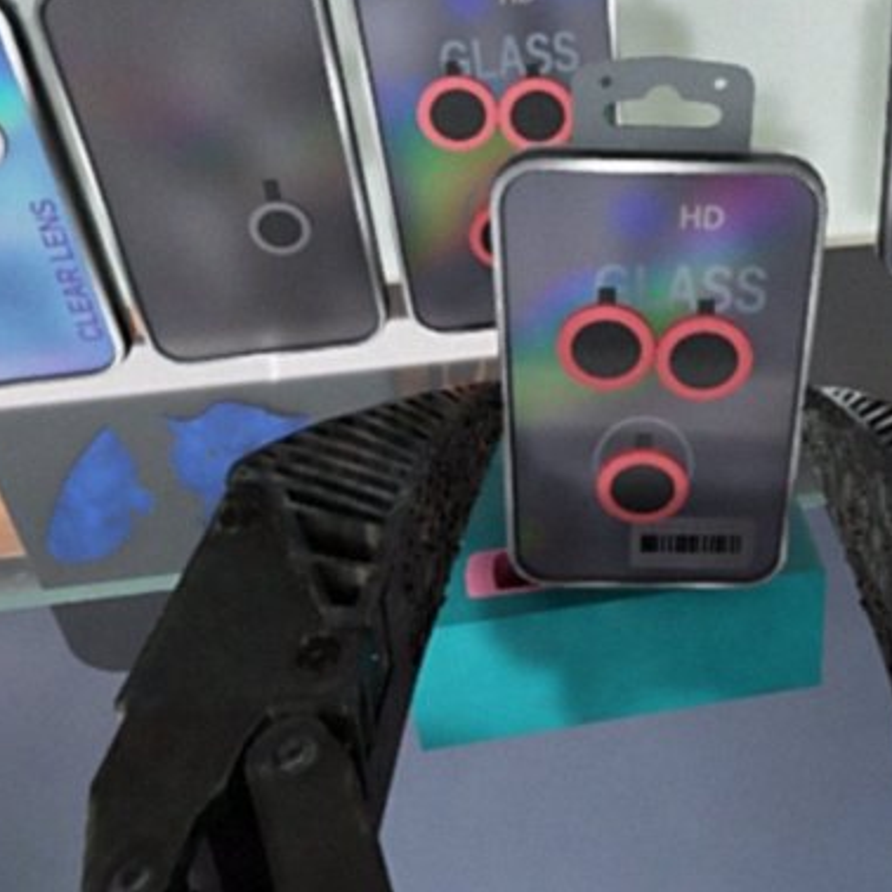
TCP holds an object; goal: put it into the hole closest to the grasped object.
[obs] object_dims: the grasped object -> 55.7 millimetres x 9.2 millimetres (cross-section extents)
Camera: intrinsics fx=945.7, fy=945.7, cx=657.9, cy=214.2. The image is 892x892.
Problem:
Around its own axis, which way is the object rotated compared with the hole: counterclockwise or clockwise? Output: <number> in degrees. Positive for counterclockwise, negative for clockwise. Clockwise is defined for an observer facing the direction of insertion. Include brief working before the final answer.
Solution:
Across its leading end, its midline runs from (531, 573) to (761, 575)
Matched to the hole, that would run from (530, 584) to (759, 563)
So it's rolled about 7° clockwise
Answer: -7
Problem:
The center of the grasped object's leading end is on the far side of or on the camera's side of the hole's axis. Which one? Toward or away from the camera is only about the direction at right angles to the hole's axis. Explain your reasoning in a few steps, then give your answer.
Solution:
Leading end at (646, 574), hole at (625, 553)
Gap along the axis ≈ 5.4 mm
Pushed straight in, it lands at (648, 592)
Its miss has a component of 41.3 px towards the camera
Scale that way ≈ 3.74 px/mm
Offset = 41.3 / 3.74 = 11.0 mm
Answer: camera's side
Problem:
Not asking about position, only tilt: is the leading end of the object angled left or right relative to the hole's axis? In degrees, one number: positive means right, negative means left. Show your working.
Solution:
Leading end at (646, 574)
50 mm back along its center line: (653, 370)
If it were straight, that would be at (632, 374)
The difference has a component of 21.9 px right
At about 5.55 px/mm, that's 21.9 / 5.55 = 3.9 mm
Its tail end leans asin(3.9 / 50) = 4° that way, so its leading end points left
Answer: -4
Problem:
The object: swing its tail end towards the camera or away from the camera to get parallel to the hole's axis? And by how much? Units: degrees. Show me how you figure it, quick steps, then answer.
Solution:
If it were straight, the object would be seen about 42° from end-on
It's seen about 43° from end-on
Its tail end leans 43 - 42 = 1° away from the camera, so its leading end points towards the camera
Answer: towards, 1°
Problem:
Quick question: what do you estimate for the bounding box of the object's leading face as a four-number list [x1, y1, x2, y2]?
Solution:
[530, 556, 761, 592]
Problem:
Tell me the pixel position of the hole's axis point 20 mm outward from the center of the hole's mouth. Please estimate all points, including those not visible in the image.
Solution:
(619, 483)
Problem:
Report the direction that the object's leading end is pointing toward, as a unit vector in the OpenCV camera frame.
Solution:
[-0.03, 0.90, 0.43]
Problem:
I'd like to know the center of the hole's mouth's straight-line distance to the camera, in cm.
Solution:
21.8 cm
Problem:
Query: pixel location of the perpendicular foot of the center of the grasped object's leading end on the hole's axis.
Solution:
(624, 535)
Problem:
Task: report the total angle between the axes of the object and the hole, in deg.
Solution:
5°
